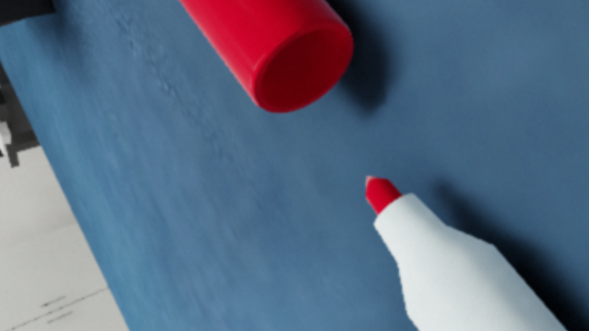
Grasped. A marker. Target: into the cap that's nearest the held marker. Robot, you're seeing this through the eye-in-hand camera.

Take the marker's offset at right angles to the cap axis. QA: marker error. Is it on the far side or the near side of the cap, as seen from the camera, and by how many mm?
Far side, 4.2 mm
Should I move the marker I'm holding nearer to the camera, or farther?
I should move it nearer.
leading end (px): (366,176)
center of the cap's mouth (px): (305,70)
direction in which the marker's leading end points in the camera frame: [-0.59, -0.73, 0.35]
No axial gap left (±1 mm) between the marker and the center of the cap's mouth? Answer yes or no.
no
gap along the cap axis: 16.7 mm
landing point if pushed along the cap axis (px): (302,94)
